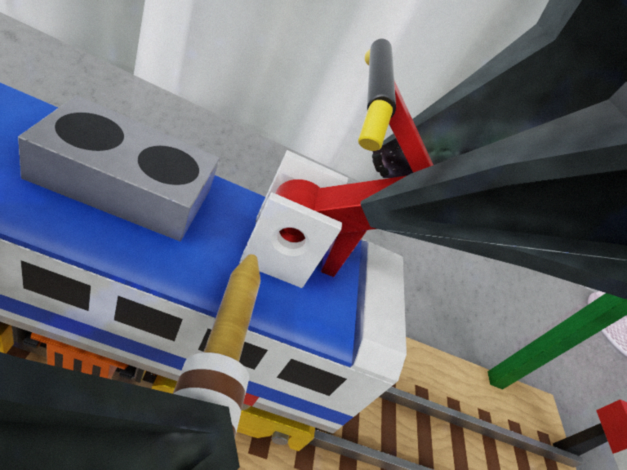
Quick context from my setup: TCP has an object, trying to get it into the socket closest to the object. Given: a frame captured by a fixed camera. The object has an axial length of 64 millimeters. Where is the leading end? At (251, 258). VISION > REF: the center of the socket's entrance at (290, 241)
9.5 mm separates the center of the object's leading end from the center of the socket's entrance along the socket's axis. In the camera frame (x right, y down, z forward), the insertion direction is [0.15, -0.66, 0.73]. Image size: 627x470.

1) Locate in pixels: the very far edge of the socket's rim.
(286, 252)
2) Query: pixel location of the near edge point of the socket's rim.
(294, 229)
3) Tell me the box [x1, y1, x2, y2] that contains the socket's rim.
[273, 228, 307, 253]
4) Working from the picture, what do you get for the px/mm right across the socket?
3.4
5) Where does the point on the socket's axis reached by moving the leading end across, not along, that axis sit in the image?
(284, 264)
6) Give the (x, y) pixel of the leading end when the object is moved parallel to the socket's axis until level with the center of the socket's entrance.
(260, 235)
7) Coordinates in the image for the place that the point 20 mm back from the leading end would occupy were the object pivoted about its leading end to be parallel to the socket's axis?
(231, 316)
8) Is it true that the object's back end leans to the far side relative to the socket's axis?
No
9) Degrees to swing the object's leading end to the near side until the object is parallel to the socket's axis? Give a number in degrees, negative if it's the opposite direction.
3
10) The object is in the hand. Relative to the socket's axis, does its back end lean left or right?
Right
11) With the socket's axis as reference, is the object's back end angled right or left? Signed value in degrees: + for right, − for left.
2
